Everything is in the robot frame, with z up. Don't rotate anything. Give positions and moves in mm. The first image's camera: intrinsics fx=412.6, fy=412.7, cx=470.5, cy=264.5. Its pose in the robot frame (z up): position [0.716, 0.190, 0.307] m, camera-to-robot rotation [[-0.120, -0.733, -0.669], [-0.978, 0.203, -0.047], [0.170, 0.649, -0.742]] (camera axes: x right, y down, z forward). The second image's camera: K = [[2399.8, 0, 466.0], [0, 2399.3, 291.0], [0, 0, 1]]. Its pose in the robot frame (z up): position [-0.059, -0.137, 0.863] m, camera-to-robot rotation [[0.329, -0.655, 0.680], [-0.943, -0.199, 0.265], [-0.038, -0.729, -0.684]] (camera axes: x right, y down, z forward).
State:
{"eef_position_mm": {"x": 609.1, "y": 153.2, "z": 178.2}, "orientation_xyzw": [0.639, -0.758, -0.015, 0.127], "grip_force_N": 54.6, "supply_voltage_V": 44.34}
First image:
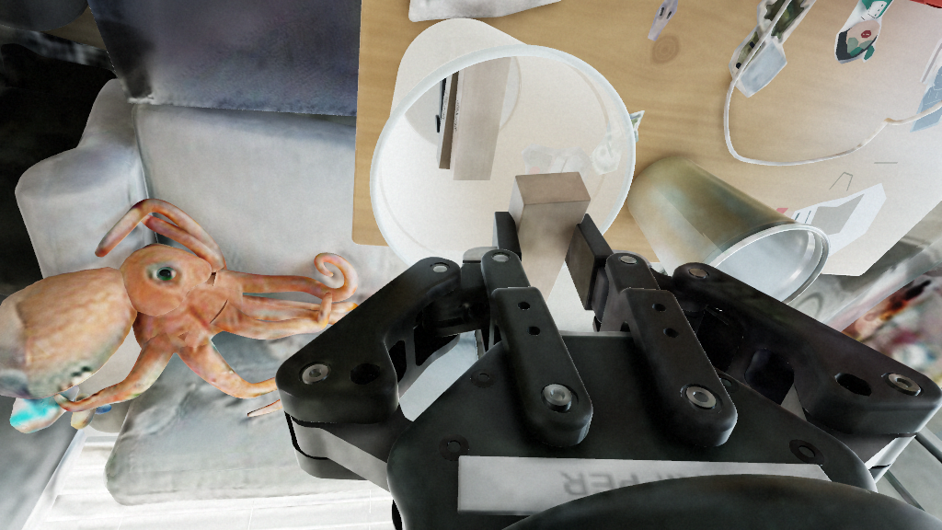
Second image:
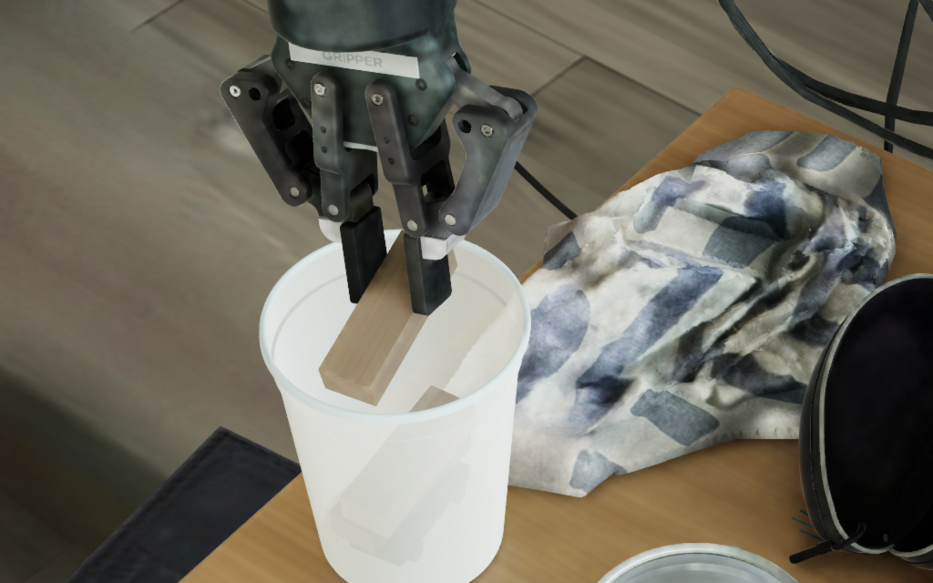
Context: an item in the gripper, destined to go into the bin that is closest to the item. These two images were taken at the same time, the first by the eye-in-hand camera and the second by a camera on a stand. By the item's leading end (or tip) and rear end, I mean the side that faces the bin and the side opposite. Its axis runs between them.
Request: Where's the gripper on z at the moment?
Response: 178.2
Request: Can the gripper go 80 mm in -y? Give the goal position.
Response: {"x": 609.1, "y": 73.2, "z": 178.2}
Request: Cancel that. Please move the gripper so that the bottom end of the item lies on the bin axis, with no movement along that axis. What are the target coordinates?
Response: {"x": 625.0, "y": 158.9, "z": 178.2}
